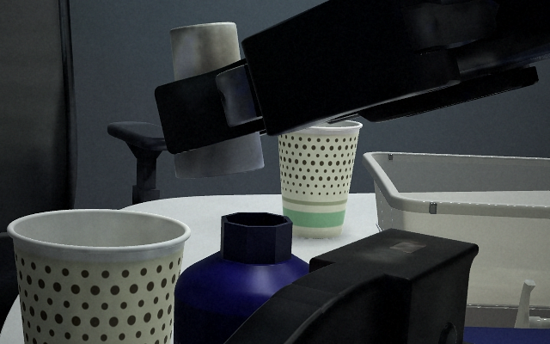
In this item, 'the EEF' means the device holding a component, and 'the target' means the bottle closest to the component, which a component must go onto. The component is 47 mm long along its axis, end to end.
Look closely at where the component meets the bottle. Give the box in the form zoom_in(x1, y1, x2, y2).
zoom_in(40, 0, 380, 340)
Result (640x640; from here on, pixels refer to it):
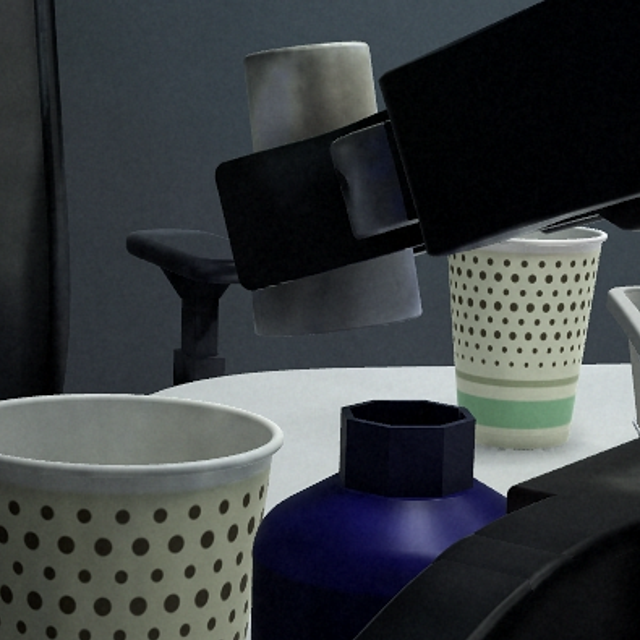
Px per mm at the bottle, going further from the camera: 1.3

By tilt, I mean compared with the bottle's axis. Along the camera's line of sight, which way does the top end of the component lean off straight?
Away from the camera

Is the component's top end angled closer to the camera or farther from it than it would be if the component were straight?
It's angled farther from the camera.
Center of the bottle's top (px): (407, 413)

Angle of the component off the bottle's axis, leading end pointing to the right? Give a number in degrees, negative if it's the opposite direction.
9

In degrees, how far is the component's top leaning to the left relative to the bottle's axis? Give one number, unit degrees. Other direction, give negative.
9
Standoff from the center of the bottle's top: 13.5 mm
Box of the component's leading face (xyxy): [255, 312, 422, 338]
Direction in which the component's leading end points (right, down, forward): [0.12, 0.99, 0.10]
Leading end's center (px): (339, 324)

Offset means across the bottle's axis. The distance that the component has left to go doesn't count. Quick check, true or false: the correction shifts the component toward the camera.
True

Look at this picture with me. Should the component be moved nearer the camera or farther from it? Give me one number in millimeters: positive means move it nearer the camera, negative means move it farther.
+7.5 mm
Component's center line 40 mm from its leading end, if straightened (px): (346, 89)
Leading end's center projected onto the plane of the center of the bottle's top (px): (336, 401)
